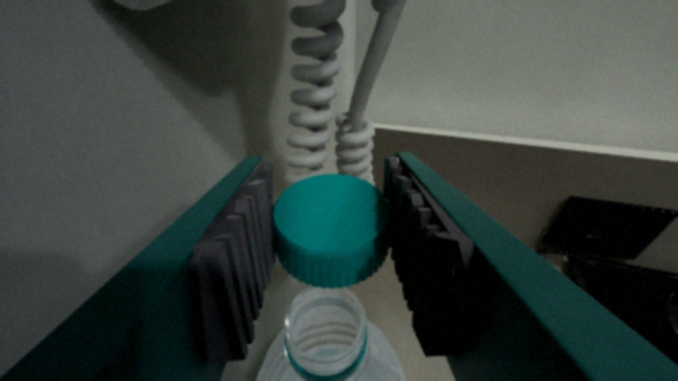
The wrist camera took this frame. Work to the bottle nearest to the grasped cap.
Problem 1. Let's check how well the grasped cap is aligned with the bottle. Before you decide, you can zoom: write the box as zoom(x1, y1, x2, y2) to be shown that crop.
zoom(180, 131, 430, 381)
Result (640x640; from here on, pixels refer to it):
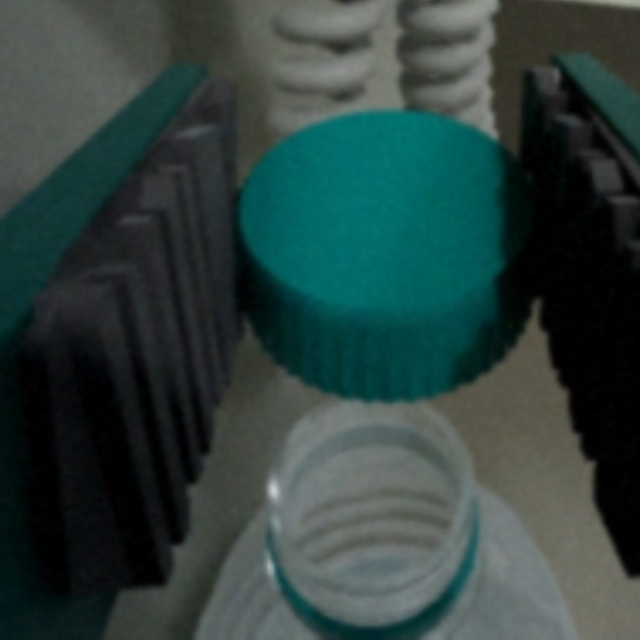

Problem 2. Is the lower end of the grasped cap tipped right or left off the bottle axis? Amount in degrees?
0°

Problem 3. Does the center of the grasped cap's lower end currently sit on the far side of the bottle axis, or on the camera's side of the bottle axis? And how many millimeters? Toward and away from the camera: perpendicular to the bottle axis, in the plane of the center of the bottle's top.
5.1 mm to the far side

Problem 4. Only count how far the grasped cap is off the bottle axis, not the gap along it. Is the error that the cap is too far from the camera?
Yes
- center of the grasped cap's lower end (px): (389, 274)
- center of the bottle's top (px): (370, 477)
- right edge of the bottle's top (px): (474, 468)
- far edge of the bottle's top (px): (366, 385)
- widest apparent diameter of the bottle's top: 215 px
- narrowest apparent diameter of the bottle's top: 203 px
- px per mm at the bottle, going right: 7.5
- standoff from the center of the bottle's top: 33.3 mm
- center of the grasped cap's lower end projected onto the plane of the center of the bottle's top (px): (396, 439)
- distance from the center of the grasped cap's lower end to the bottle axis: 6.4 mm
